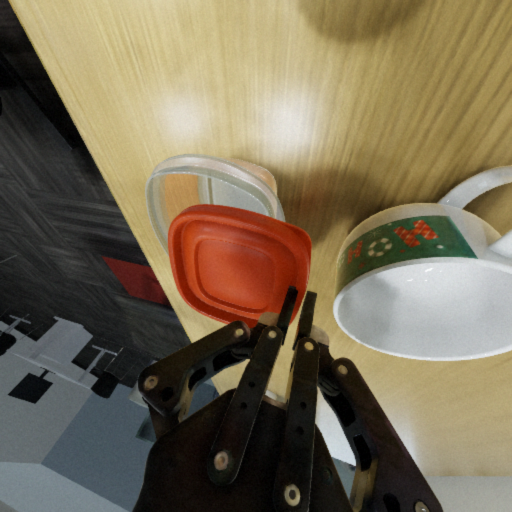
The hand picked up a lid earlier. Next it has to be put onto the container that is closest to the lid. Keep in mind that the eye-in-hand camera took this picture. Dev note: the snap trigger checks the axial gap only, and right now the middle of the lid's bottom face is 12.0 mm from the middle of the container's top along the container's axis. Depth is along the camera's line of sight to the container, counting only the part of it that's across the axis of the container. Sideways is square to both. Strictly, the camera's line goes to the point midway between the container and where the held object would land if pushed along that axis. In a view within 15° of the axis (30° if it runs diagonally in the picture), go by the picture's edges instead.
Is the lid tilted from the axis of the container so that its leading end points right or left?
Right
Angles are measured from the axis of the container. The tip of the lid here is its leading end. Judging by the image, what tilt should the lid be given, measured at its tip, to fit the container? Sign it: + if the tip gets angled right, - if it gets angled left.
-4.7°
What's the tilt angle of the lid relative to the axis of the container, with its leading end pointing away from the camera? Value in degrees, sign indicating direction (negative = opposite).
8.1
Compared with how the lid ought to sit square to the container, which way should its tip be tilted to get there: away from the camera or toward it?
Toward it
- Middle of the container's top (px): (208, 239)
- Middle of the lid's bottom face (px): (239, 271)
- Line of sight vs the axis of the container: 49.3°
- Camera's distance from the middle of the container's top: 18.2 cm
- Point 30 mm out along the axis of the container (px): (190, 264)
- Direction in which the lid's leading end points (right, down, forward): [0.30, -0.54, 0.79]
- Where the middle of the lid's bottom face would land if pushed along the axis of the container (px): (243, 262)
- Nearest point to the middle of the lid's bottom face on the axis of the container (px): (202, 249)
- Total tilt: 9.4°
